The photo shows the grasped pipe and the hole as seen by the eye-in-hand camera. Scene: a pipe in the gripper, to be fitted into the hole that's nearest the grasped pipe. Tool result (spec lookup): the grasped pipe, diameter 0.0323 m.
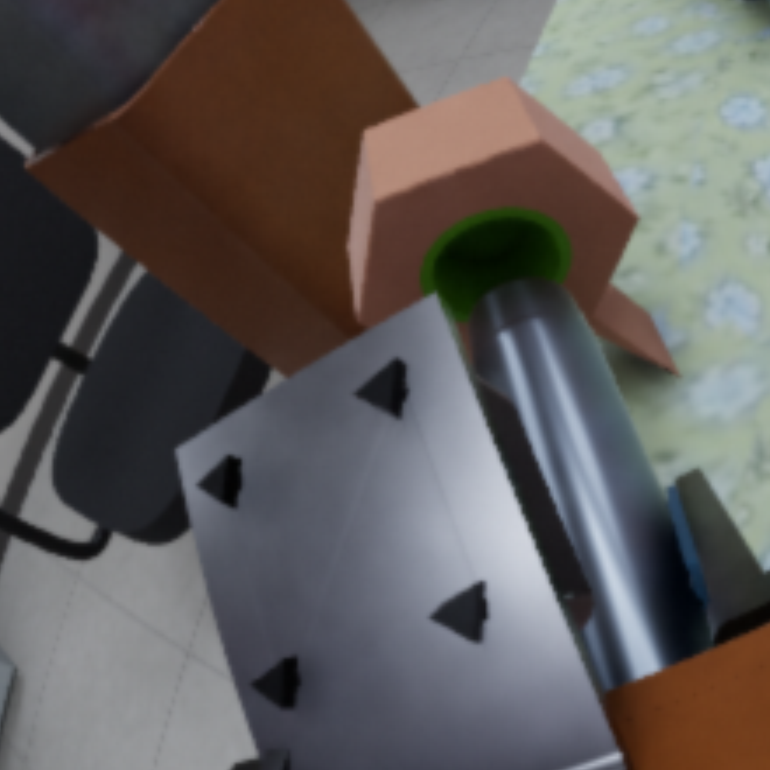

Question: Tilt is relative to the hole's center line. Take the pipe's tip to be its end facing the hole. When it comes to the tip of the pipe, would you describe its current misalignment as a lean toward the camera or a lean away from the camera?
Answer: Away
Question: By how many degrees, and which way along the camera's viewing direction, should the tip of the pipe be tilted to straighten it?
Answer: 2° toward the camera
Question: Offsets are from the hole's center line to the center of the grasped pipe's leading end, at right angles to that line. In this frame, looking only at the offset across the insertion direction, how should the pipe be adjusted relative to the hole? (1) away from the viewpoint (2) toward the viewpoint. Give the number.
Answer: 2
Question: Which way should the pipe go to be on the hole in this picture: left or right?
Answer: left
